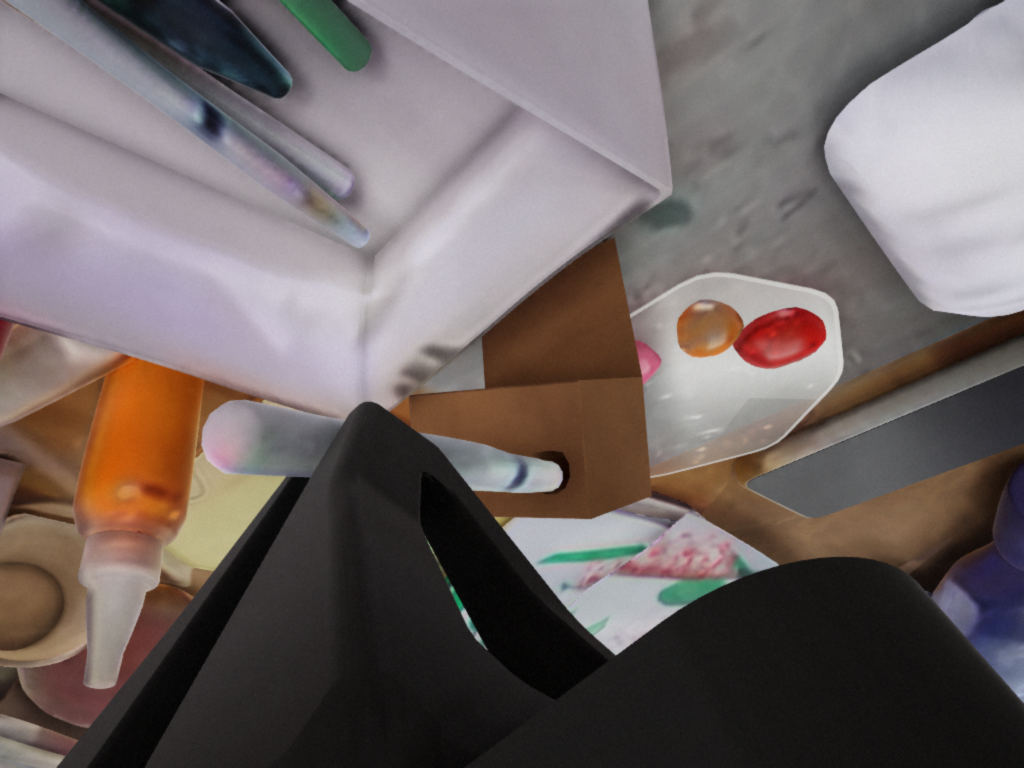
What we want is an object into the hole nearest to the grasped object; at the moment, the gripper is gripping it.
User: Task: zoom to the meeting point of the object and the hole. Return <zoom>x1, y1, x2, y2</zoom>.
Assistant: <zoom>400, 360, 640, 600</zoom>
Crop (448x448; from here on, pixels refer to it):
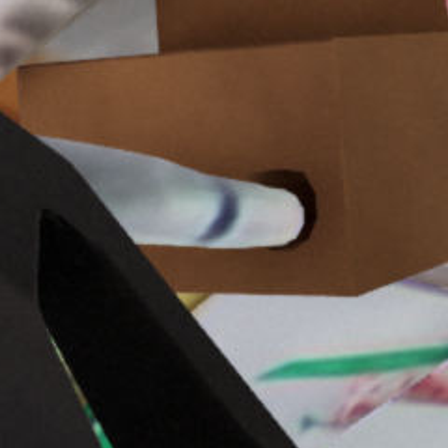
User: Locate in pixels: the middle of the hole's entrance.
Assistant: (278, 206)
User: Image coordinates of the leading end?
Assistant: (282, 217)
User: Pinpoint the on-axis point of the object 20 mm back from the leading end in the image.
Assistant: (214, 209)
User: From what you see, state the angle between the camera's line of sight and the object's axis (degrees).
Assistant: 21
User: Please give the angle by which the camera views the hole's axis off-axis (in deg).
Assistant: 31
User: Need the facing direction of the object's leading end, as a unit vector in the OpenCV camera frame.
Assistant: [0.40, 0.15, 0.90]
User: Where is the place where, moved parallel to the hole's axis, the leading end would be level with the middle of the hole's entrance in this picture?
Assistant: (312, 209)
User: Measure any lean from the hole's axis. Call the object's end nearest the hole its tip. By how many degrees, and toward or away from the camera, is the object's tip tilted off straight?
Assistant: 11 degrees, away from the camera.
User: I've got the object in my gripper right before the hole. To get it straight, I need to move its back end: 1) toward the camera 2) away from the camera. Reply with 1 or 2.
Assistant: 2
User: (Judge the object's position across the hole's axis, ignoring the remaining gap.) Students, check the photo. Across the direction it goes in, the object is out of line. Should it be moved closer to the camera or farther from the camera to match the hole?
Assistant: Farther
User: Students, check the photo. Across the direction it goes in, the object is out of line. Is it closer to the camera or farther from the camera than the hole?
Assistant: Closer
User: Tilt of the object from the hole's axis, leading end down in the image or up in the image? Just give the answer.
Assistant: Down
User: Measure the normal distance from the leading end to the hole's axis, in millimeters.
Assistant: 5
